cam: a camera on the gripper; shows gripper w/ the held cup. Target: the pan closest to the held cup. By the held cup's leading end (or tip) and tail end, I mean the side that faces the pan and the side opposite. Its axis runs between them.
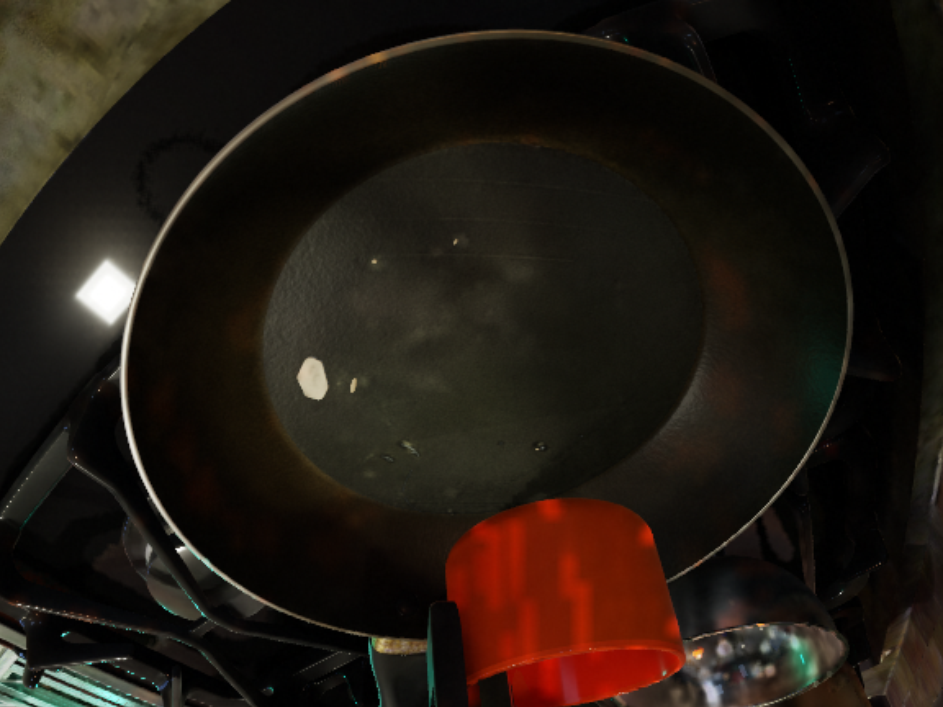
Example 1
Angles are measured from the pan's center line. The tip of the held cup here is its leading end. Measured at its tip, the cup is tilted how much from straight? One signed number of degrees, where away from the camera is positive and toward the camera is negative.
-12°
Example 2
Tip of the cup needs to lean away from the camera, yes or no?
Yes
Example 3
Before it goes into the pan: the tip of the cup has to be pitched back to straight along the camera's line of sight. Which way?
Away from the lens
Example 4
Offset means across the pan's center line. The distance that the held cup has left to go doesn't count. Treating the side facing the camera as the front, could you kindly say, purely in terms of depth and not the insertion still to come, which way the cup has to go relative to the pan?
Toward the front
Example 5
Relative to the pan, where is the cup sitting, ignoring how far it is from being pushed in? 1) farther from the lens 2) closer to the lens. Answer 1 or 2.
1
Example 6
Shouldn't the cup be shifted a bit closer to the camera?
Yes
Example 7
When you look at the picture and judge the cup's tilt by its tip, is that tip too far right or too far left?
The tip is too far right.
